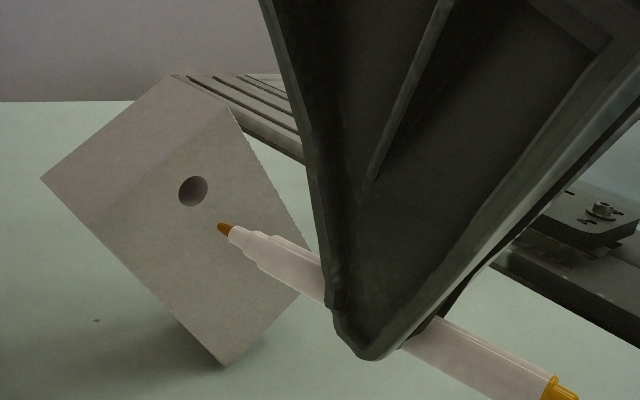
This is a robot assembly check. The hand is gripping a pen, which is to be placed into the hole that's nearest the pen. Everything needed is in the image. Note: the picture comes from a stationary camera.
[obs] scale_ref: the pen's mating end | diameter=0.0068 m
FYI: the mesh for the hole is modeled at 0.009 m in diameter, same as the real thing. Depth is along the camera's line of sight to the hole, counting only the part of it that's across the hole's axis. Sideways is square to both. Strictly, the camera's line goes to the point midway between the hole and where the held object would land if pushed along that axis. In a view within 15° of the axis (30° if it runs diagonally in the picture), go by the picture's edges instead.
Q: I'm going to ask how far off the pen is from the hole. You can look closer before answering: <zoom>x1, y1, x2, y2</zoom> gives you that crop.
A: <zoom>140, 100, 310, 270</zoom>
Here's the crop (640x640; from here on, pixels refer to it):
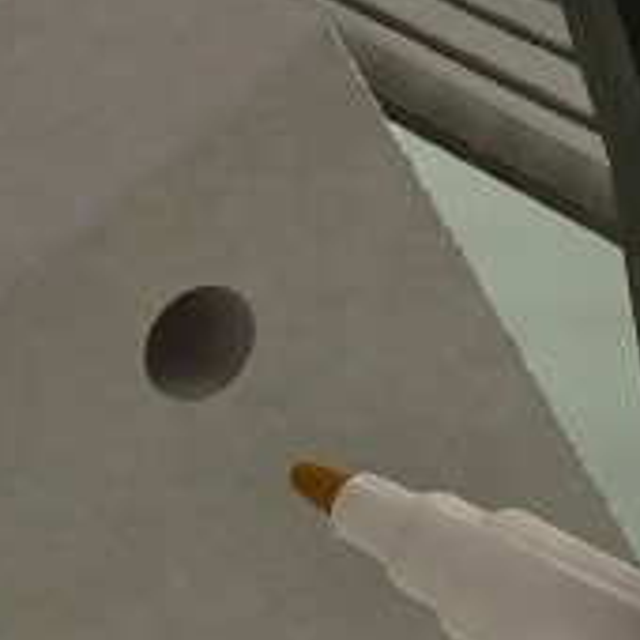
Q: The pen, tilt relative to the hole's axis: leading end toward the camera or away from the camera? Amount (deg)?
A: Toward, 7.3 deg
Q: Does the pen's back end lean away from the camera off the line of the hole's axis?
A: Yes
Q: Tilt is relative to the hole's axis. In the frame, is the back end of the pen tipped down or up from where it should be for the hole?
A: up
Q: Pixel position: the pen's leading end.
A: (299, 473)
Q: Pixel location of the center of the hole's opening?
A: (200, 343)
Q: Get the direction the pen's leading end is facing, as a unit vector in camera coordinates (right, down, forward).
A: [-0.77, -0.34, 0.54]
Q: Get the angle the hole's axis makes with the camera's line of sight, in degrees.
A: 38.7 deg
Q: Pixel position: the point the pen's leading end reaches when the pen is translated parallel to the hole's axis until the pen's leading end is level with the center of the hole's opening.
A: (171, 376)
